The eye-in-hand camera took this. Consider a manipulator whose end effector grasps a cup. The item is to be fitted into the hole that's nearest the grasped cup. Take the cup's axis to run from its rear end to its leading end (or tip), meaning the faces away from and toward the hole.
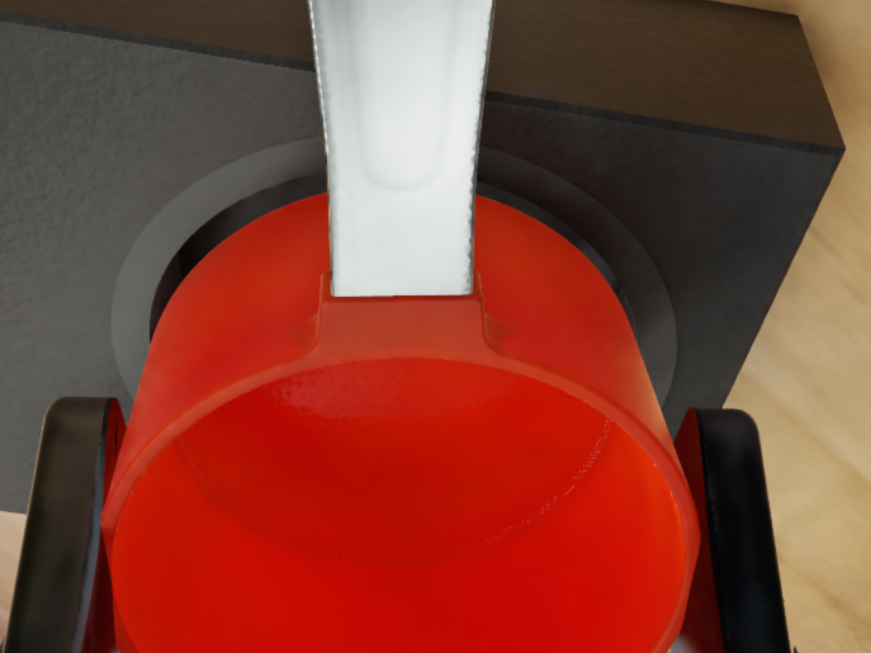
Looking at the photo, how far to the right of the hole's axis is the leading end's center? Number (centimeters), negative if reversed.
0.0
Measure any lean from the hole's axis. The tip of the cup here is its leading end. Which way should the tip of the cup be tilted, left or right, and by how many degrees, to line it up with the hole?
Right, 4 degrees
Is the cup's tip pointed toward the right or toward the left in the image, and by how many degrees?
Toward the left, 4°
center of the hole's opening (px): (392, 361)
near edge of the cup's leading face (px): (407, 177)
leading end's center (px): (393, 386)
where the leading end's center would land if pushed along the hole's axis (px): (398, 324)
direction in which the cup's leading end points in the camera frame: [-0.04, -0.53, 0.85]
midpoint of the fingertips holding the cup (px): (402, 406)
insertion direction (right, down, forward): [0.04, -0.64, 0.76]
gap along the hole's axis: 1.1 cm
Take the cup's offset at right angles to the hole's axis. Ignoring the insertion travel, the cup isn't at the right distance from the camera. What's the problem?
It's too close to the camera.
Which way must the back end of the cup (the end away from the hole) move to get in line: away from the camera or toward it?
Away from the camera
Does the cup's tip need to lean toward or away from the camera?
It needs to lean toward the camera.
